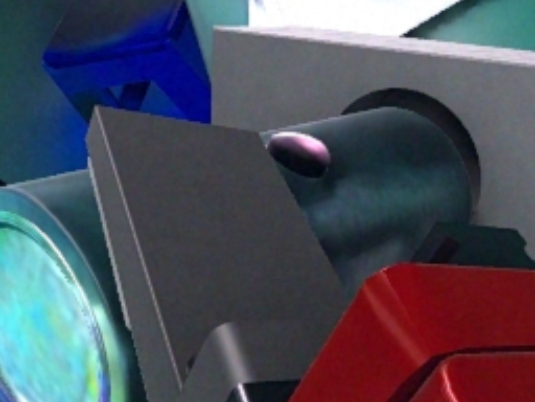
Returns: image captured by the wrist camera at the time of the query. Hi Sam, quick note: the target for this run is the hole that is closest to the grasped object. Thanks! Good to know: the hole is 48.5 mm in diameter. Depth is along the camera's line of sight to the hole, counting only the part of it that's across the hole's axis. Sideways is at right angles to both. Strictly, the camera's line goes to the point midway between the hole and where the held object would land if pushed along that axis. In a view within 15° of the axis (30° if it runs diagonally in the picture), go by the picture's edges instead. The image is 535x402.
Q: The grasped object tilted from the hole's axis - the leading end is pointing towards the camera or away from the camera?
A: towards
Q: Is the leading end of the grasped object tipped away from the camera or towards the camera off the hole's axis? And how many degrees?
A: towards, 8°
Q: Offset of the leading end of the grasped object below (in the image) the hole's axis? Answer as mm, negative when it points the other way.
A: 4
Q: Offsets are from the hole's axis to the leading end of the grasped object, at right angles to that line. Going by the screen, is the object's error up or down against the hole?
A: The error is down on the screen.
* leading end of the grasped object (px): x=397, y=192
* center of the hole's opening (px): x=397, y=176
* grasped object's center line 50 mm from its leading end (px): x=278, y=239
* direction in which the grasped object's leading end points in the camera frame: [0.59, -0.26, 0.76]
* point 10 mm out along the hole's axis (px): x=382, y=183
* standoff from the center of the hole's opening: 4 mm
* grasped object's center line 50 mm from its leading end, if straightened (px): x=305, y=240
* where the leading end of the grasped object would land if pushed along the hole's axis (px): x=402, y=190
